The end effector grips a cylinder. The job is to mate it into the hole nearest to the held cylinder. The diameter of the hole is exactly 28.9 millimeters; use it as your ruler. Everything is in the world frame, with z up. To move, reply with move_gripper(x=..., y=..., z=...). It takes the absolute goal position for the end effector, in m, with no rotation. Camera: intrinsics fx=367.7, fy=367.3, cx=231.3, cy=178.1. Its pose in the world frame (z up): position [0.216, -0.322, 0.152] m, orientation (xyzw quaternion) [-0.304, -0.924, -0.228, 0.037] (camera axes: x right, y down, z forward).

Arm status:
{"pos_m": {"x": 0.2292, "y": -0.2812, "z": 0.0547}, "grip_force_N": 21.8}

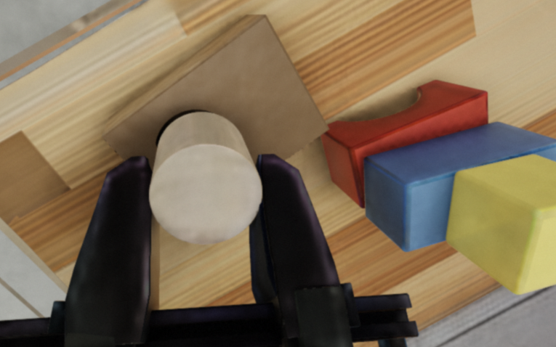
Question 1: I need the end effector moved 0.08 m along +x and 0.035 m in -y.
move_gripper(x=0.3092, y=-0.3162, z=0.0547)
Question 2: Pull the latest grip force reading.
21.8 N
